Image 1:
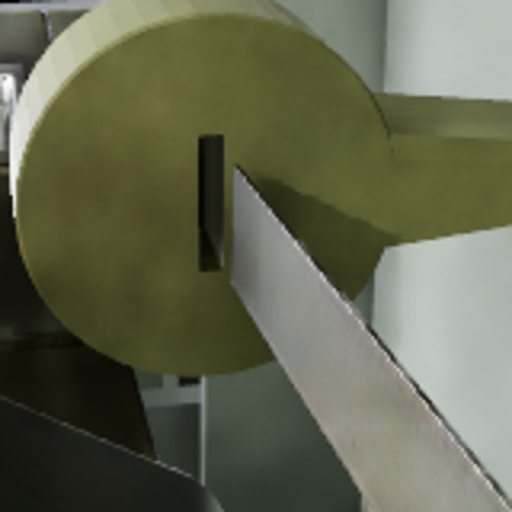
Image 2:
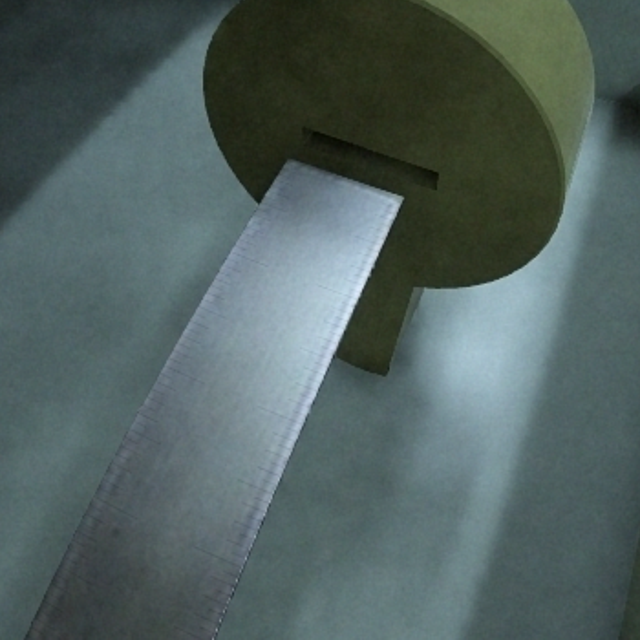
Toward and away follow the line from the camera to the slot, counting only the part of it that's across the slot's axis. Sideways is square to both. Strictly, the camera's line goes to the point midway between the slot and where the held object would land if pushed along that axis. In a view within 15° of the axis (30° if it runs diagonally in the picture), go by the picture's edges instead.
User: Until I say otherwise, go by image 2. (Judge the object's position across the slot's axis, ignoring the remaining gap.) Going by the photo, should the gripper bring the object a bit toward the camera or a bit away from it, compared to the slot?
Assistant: A bit toward the camera, 5 mm.
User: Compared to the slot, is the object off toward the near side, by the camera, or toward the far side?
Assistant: Toward the far side, 5 mm.
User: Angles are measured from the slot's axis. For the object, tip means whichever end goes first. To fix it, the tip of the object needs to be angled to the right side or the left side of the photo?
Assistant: It needs to be angled to the right side.
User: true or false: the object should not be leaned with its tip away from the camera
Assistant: false
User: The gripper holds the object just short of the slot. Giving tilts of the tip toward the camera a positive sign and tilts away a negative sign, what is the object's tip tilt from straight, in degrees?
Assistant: +2°
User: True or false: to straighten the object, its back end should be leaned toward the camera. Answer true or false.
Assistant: true
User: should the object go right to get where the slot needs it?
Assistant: yes
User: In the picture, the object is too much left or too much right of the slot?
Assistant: Too much left
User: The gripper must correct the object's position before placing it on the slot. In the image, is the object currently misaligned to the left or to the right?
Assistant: To the left
